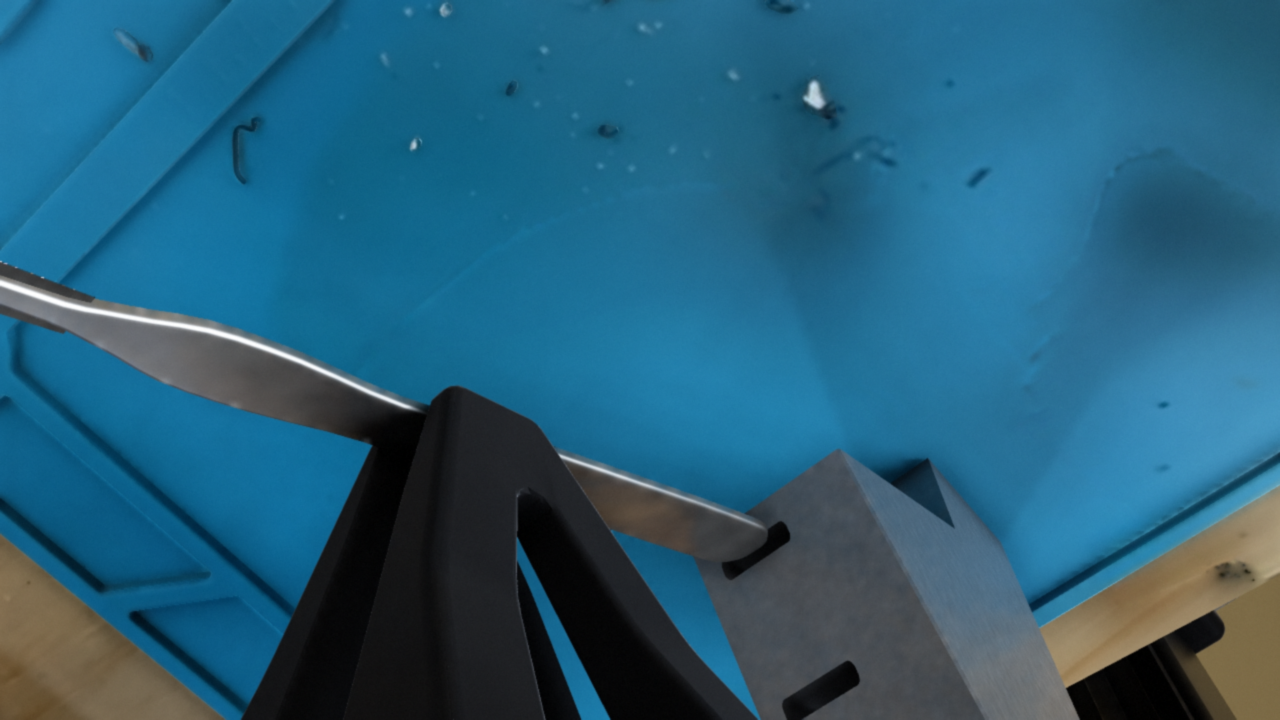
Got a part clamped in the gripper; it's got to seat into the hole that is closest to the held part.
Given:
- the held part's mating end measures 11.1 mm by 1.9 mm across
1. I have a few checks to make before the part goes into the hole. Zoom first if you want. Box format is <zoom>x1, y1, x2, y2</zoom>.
<zoom>590, 410, 850, 670</zoom>
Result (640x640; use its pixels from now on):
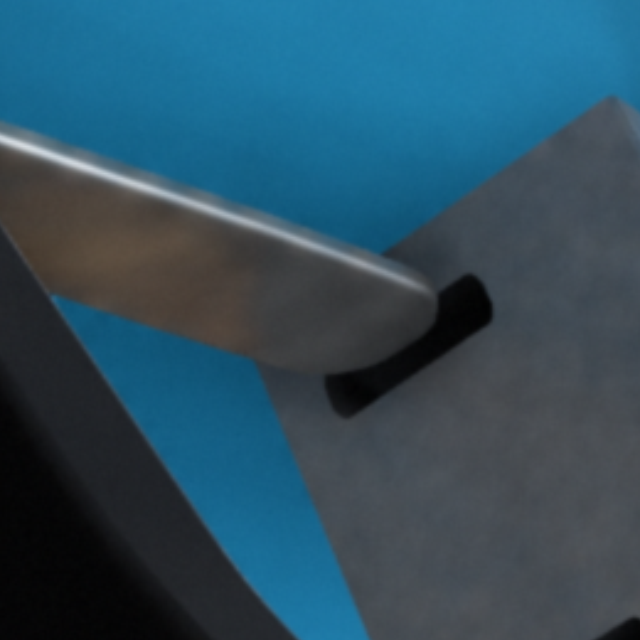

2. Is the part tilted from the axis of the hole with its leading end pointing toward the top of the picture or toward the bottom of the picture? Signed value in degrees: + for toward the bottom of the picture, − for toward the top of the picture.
-4

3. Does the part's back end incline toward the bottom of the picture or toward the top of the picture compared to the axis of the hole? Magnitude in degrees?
Down, 4°

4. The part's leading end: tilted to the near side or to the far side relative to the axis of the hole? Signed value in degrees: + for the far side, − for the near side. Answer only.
-1

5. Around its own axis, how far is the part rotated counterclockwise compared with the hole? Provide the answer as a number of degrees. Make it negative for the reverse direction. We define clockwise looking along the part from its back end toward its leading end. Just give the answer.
-3

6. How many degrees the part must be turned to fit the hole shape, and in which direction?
3° counterclockwise
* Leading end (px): [404, 338]
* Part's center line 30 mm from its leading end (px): [120, 240]
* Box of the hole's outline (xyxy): [324, 274, 492, 418]
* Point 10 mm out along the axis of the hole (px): [326, 307]
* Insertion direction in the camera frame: [0.58, 0.37, 0.72]
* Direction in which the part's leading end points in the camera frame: [0.62, 0.31, 0.72]
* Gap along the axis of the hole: 0.6 mm
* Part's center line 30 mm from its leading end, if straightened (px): [139, 208]
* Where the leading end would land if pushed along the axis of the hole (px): [409, 340]
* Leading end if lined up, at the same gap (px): [402, 344]
